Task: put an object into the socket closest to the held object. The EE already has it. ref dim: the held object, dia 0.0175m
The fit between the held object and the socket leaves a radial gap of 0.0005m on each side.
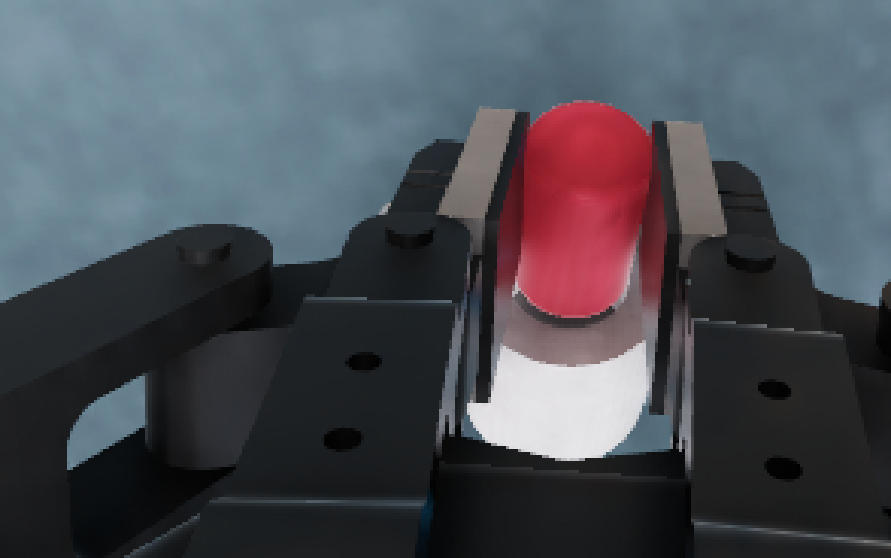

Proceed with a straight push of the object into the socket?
Yes. It's lined up and straight, so push it straight in.

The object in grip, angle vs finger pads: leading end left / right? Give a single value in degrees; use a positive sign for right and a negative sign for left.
-3

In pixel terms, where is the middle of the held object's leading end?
(571, 270)

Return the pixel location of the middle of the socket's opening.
(568, 274)

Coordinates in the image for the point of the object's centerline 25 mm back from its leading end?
(587, 165)

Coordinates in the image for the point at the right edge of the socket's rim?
(629, 282)

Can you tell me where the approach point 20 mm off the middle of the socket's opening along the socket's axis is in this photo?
(580, 191)

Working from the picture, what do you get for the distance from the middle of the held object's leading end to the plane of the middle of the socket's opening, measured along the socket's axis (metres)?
0.0011 m

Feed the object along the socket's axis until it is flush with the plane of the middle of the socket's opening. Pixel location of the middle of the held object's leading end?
(570, 275)
